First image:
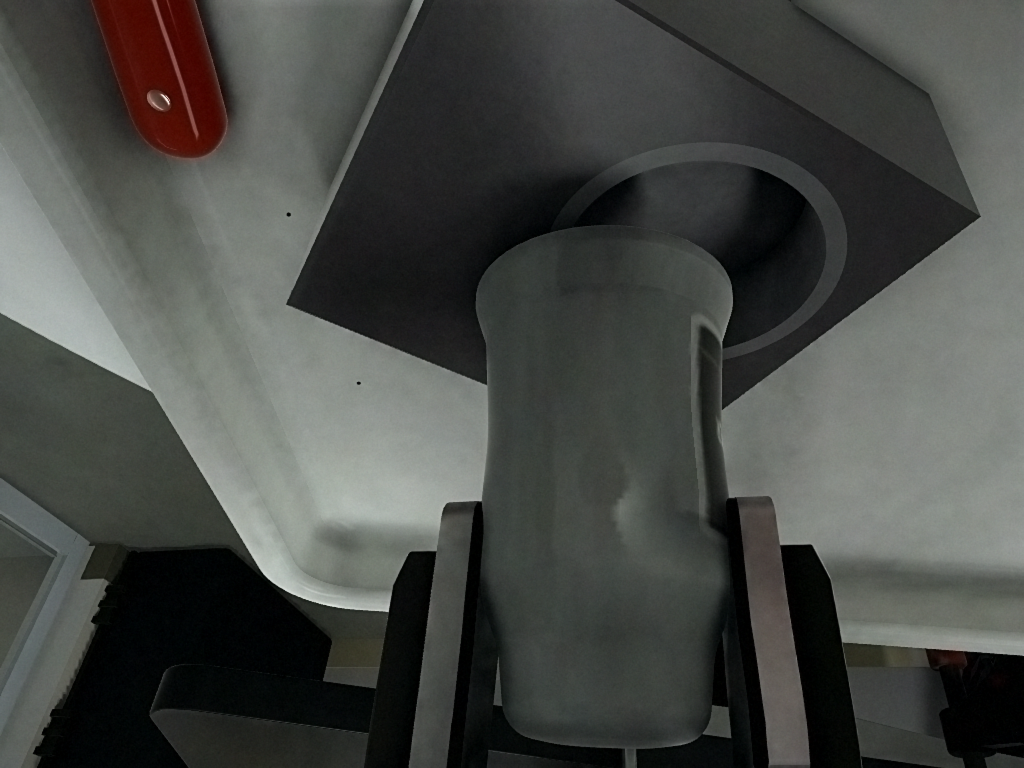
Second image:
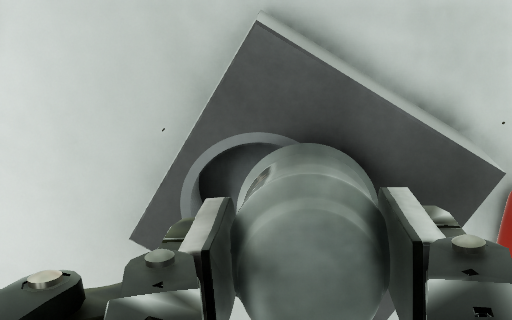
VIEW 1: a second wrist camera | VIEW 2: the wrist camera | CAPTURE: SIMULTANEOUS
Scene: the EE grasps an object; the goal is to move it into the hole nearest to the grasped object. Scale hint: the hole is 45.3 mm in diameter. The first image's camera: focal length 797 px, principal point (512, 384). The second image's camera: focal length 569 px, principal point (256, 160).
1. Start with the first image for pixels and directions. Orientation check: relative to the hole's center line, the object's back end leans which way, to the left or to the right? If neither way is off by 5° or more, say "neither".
neither
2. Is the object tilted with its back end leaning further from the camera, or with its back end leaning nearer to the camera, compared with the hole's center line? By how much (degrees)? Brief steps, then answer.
If it were straight, the object would be seen about 45° from end-on
It's seen about 58° from end-on
Its back end leans 58 - 45 = 13° further from the camera, so its leading end points nearer to the camera
So: Further, 13°
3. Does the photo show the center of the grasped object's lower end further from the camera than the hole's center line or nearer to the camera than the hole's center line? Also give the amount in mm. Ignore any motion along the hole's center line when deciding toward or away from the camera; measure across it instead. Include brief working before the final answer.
The first image: leading end at (601, 298), hole at (690, 268)
The second image: leading end at (307, 212), hole at (259, 208)
Let g be the gap along the axis, d the offset away from the first image's camera, and s the offset to the right in the first image
s ≈ -15.4 mm
In the first image it looks 3.6 mm out along the axis: 0.68 g + 0.73 d + 0.06 s = 3.6
In the second image it looks -0.2 mm out along the axis: 0.42 g - 0.89 d + 0.16 s = -0.2
Solving: g = 6.2 mm, d = 0.4 mm
So: Further, 0.4 mm
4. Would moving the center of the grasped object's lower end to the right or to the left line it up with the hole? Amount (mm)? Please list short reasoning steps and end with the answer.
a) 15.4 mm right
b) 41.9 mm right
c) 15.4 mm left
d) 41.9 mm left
Leading end at (601, 298), hole at (690, 268)
Gap along the axis ≈ 6.3 mm
Pushed straight in, it lands at (602, 273)
Its miss has a component of 87.5 px to the left
Scale that way ≈ 5.69 px/mm
Offset = 87.5 / 5.69 = 15.4 mm
So: a
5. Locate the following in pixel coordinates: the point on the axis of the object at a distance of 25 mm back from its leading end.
(603, 430)
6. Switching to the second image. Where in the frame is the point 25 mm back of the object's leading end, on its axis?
(307, 231)
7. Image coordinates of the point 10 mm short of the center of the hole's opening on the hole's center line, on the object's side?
(258, 221)
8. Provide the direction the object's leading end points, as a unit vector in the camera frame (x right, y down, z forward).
[0.08, -0.11, 0.99]
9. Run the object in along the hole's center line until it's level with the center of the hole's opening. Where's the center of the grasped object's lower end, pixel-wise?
(306, 204)
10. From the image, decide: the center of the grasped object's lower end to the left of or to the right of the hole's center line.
Right
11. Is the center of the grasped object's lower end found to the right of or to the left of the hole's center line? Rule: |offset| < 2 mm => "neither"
Right
